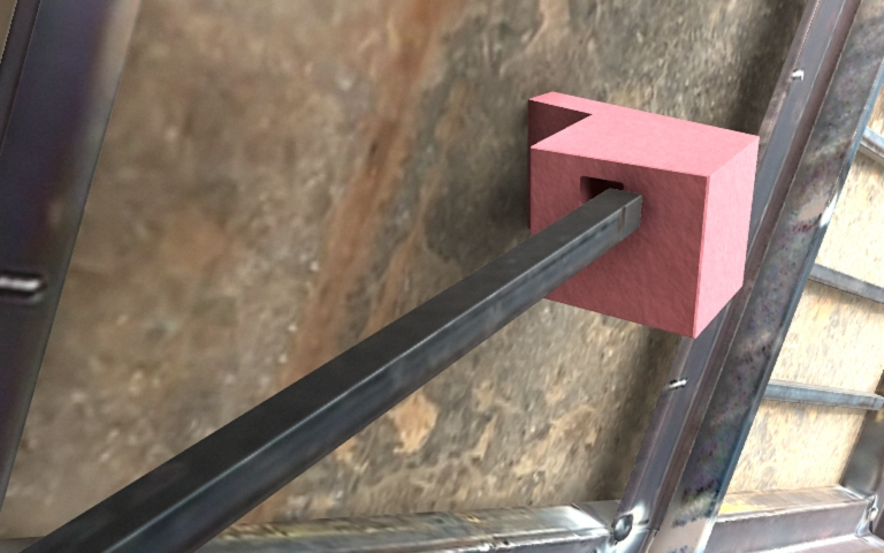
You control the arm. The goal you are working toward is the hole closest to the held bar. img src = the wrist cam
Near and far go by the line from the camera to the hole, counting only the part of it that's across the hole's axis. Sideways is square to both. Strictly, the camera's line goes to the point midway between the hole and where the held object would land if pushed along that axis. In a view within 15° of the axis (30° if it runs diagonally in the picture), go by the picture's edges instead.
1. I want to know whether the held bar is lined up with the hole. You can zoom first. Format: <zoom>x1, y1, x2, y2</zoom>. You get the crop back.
<zoom>570, 100, 740, 270</zoom>
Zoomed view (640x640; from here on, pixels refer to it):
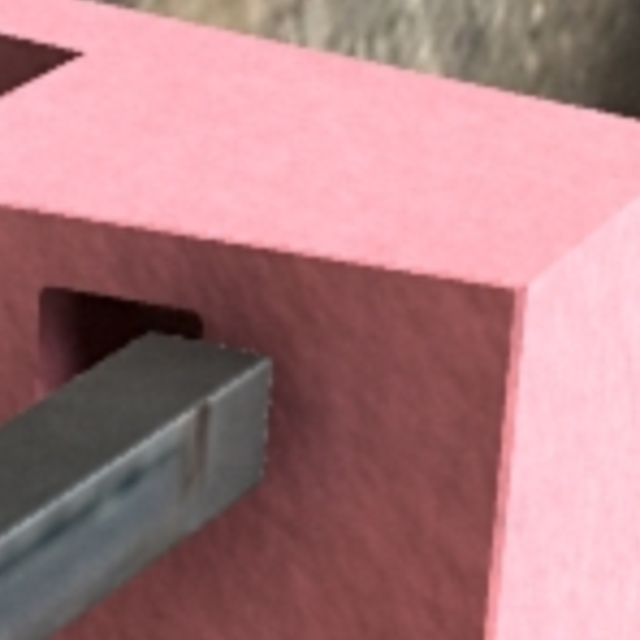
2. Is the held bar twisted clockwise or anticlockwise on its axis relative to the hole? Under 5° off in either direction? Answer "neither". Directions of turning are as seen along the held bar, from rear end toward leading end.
neither
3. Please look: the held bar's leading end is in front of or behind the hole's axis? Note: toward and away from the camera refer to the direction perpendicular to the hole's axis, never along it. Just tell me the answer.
In front
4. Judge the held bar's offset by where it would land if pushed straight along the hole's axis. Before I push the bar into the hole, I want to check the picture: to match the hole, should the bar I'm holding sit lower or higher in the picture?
higher
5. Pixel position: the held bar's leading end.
(206, 406)
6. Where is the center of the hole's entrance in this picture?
(117, 383)
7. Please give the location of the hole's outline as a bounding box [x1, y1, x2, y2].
[35, 283, 203, 483]
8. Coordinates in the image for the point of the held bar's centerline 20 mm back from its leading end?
(89, 485)
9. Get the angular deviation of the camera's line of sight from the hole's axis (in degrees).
32.7°
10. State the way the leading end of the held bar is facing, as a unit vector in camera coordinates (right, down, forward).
[0.59, -0.35, 0.72]
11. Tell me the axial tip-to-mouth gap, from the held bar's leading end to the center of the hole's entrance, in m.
0.0017 m
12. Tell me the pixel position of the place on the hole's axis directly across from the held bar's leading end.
(107, 389)
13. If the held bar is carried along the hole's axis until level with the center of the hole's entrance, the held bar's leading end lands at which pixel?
(215, 399)
